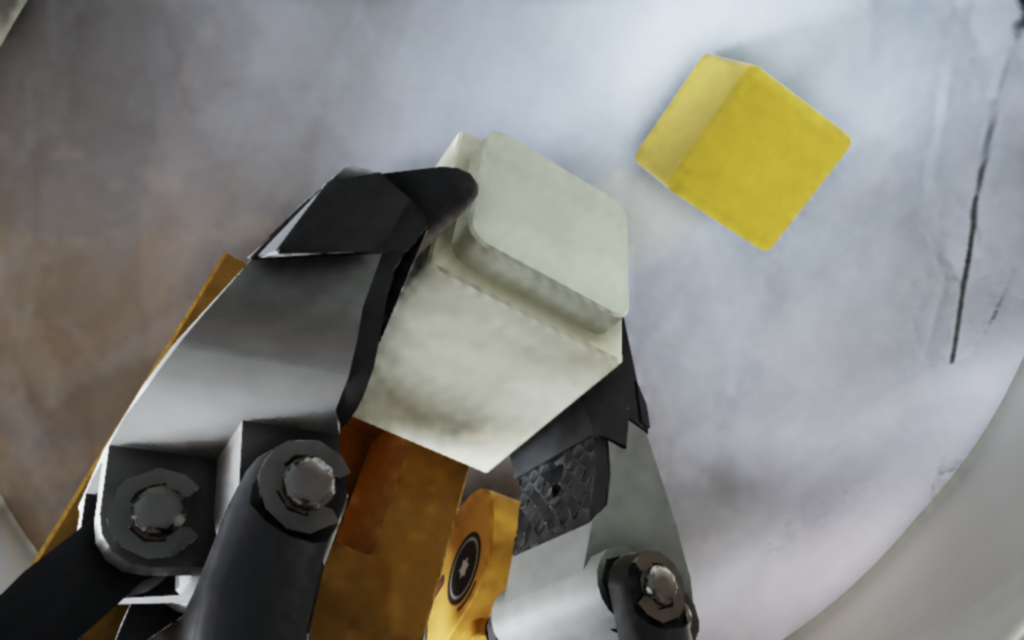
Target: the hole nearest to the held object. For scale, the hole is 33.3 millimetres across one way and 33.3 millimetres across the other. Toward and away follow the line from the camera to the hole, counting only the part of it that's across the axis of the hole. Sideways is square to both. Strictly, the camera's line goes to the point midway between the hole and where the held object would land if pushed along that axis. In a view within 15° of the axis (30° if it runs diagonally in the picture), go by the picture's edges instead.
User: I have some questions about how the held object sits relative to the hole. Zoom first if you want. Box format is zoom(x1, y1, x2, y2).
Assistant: zoom(90, 10, 720, 640)
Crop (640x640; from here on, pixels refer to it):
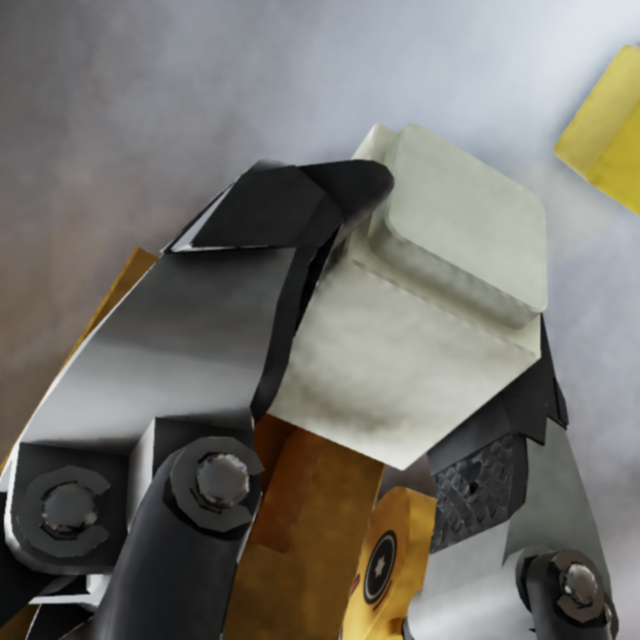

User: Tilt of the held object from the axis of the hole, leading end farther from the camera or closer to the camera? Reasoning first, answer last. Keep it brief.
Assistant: If it were straight, the held object would be seen about 37° from end-on
It's seen about 43° from end-on
Its back end leans 43 - 37 = 6° farther from the camera, so its leading end points closer to the camera
Answer: Closer

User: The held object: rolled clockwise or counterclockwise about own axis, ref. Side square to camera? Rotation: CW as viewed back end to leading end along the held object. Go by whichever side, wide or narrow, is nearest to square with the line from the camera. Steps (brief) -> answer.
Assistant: Across its leading end, its midline runs from [256, 326] to [413, 398]
Square to the camera, that would run from [271, 304] to [404, 422]
So it's rolled about 22° counterclockwise
Answer: Counterclockwise

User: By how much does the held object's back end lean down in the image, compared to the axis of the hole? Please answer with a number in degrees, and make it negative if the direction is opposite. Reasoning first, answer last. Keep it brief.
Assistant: Leading end at [338, 363]
30 mm back along its center line: [431, 260]
If it were straight, that would be at [434, 282]
The difference has a component of 18.9 px up in the image
At about 6.84 px/mm, that's 18.9 / 6.84 = 2.8 mm
Its back end leans asin(2.8 / 30) = 5° that way, so its leading end points down in the image
Answer: -5

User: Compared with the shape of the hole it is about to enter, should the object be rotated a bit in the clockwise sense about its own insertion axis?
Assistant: Yes

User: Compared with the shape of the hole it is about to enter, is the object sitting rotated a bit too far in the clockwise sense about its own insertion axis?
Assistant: No

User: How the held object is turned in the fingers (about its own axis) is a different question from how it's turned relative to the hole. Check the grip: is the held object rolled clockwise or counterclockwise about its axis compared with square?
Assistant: Clockwise

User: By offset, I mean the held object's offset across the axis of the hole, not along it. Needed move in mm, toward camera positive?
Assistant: 13.1 mm

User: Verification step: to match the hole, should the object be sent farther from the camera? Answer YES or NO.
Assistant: NO
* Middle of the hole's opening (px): [233, 430]
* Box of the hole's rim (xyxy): [101, 314, 339, 555]
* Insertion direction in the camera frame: [-0.55, 0.44, 0.71]
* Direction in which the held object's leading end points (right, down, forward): [-0.53, 0.55, 0.64]
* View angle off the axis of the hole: 28°
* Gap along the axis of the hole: 18.6 mm
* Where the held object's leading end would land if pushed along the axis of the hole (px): [292, 402]
